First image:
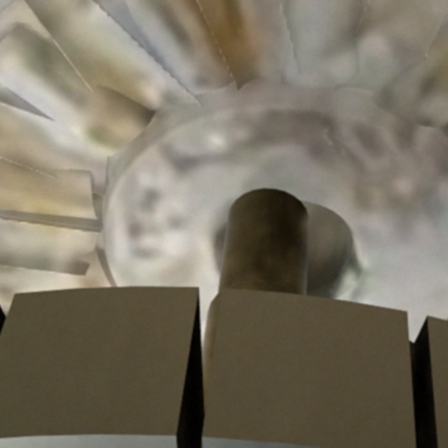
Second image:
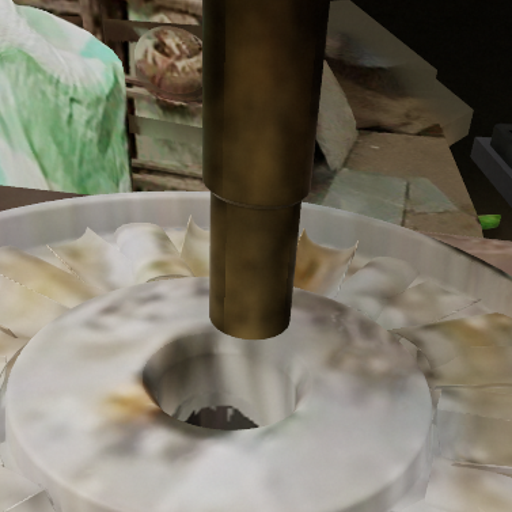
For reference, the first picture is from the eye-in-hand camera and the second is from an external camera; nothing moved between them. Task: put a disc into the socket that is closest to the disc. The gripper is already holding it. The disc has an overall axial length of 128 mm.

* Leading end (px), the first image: [268, 218]
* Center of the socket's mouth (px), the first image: [289, 256]
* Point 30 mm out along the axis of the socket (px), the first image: [278, 396]
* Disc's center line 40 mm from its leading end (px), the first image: [251, 417]
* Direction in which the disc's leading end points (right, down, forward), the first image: [0.03, -0.62, 0.78]
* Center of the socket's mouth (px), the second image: [228, 376]
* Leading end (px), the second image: [249, 318]
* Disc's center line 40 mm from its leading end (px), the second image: [264, 38]
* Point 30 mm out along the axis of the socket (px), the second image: [231, 179]
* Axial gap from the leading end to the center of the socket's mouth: 3 mm
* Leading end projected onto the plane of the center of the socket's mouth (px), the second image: [249, 336]
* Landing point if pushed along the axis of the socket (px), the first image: [270, 204]
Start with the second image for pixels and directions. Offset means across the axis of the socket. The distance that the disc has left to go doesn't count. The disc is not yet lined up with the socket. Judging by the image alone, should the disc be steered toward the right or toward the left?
Toward the left
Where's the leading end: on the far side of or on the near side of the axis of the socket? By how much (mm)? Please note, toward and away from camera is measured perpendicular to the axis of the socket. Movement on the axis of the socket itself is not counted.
Far side, 12 mm
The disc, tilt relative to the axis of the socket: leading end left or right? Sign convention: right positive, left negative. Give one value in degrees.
-1
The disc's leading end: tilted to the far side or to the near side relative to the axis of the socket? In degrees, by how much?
0 deg
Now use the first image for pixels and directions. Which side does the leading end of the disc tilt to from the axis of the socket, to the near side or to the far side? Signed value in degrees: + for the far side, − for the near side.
0
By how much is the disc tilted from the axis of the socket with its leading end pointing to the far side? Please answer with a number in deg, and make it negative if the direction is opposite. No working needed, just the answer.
0
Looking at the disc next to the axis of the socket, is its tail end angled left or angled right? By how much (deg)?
Right, 1 deg
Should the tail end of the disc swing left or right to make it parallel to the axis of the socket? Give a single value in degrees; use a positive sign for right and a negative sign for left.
-1
